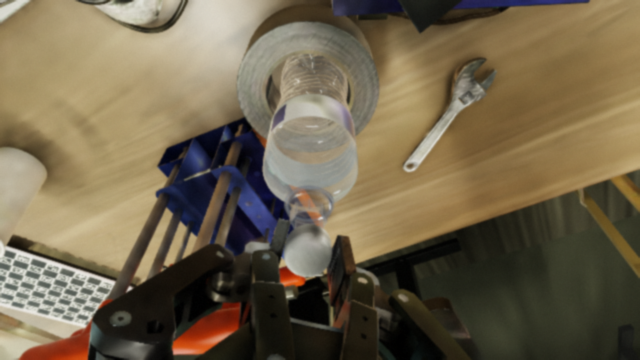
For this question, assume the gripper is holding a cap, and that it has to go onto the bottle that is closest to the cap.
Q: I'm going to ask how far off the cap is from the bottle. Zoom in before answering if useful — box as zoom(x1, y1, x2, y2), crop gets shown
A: zoom(240, 180, 340, 280)
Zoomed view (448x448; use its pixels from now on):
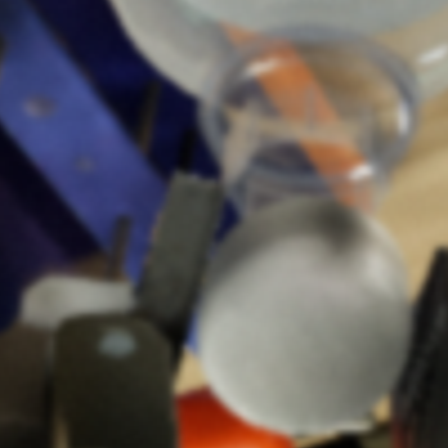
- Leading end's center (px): (306, 295)
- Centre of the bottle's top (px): (307, 188)
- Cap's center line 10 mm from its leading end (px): (306, 332)
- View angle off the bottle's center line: 48.5°
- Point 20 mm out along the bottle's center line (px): (305, 315)
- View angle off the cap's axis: 26.5°
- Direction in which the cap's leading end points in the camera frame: [-0.03, -0.27, 0.96]
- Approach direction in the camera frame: [-0.01, -0.66, 0.75]
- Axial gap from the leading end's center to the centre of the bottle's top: 10.4 mm
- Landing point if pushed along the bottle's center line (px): (307, 231)
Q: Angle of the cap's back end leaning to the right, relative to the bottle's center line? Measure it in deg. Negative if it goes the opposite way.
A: +0.2
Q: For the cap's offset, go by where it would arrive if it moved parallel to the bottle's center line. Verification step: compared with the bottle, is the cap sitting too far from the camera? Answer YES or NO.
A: YES
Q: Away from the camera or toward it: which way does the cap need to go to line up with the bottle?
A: toward
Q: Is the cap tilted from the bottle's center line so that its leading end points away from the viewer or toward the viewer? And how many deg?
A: 25.8° away
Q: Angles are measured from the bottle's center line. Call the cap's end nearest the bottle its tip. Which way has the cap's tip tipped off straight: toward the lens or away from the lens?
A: Away from the lens, by 25.8°.
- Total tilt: 25.8°
